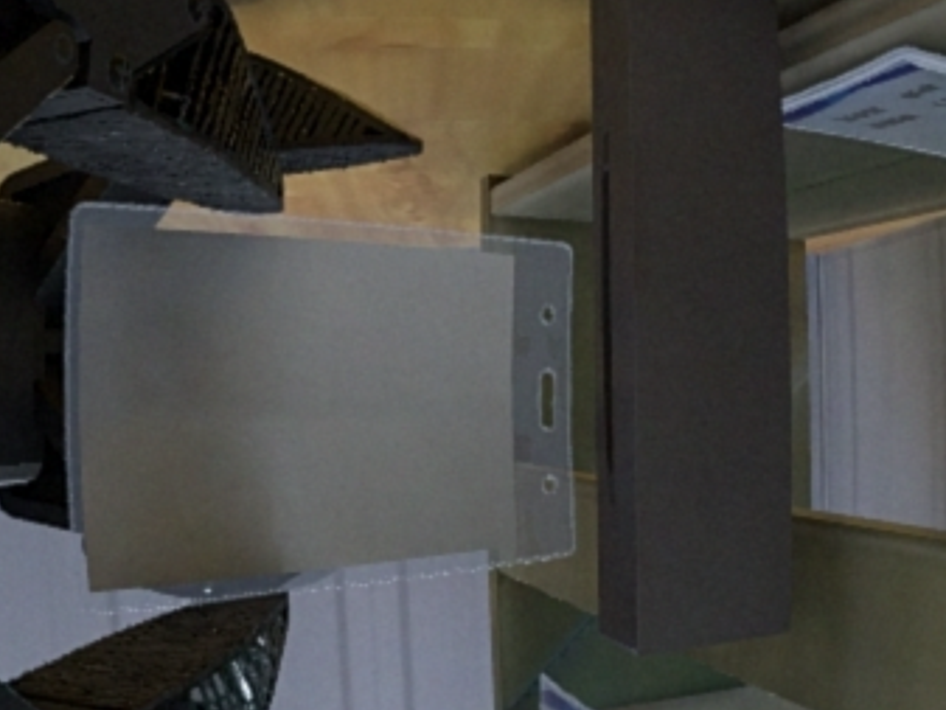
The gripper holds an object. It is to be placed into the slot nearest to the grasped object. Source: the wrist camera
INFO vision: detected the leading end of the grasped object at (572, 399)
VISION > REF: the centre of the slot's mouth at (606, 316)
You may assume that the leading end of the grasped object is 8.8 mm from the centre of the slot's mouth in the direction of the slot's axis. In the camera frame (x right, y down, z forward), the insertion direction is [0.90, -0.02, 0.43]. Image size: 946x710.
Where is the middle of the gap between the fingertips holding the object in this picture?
(283, 401)
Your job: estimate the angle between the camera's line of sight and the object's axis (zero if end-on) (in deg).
50
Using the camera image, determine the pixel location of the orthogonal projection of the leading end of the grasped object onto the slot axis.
(573, 316)
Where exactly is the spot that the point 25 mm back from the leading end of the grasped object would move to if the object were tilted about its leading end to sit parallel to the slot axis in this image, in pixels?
(472, 401)
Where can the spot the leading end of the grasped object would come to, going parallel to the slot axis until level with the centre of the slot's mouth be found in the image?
(605, 399)
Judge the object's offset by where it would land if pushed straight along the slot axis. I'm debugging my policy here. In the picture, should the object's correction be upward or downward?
Upward
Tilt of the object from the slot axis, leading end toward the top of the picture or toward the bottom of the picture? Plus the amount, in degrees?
1° down
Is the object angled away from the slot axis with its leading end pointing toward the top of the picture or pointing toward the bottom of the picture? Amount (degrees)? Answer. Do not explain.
1° down
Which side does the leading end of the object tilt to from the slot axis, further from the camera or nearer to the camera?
Further
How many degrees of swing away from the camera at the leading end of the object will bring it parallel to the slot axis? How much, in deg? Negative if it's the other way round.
-16
